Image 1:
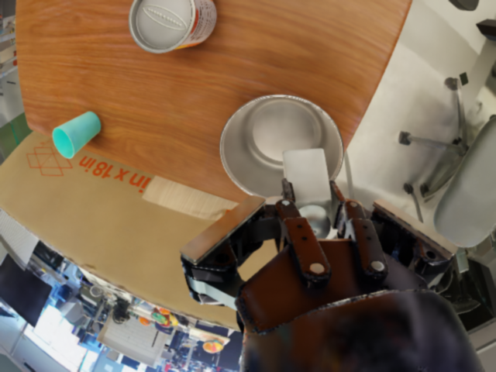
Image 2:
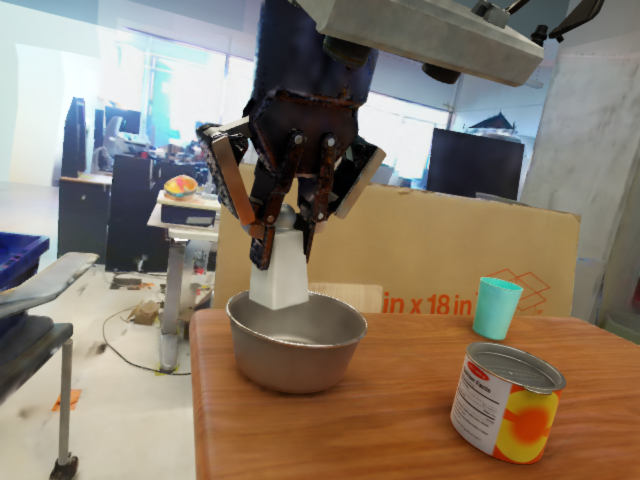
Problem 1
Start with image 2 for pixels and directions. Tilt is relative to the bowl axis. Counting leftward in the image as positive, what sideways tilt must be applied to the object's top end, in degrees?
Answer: -8°
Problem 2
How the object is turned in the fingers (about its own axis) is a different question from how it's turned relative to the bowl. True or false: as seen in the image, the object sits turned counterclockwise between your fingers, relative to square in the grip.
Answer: True
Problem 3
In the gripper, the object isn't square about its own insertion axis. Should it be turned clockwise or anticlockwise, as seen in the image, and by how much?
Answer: clockwise, 8°
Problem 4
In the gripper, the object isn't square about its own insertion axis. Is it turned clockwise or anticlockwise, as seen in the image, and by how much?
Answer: anticlockwise, 8°
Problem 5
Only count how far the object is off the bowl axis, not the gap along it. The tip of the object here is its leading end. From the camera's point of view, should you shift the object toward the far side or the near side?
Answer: The far side
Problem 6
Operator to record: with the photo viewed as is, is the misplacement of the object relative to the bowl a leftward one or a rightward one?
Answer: Leftward
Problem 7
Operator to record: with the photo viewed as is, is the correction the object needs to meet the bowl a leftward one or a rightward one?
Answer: Rightward
